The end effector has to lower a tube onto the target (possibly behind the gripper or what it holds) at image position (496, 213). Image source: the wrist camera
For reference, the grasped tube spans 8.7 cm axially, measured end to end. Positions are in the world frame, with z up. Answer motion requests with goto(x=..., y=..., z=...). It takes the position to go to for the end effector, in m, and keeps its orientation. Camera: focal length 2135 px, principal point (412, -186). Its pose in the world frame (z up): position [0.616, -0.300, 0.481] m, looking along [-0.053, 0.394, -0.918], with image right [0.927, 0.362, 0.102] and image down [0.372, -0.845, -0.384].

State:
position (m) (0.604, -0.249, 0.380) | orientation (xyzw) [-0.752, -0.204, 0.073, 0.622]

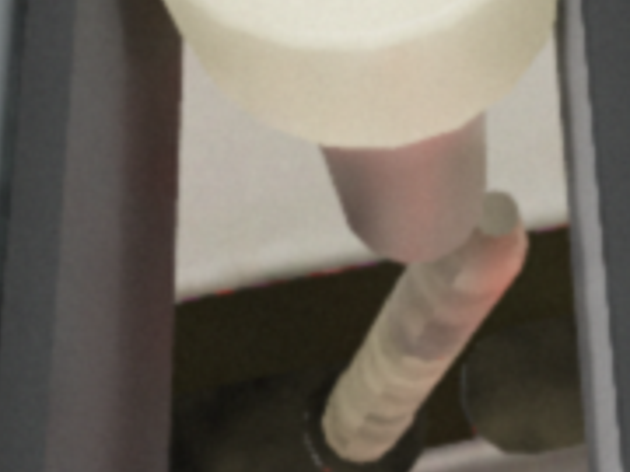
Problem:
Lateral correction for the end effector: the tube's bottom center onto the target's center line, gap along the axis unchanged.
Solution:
goto(x=0.611, y=-0.247, z=0.380)
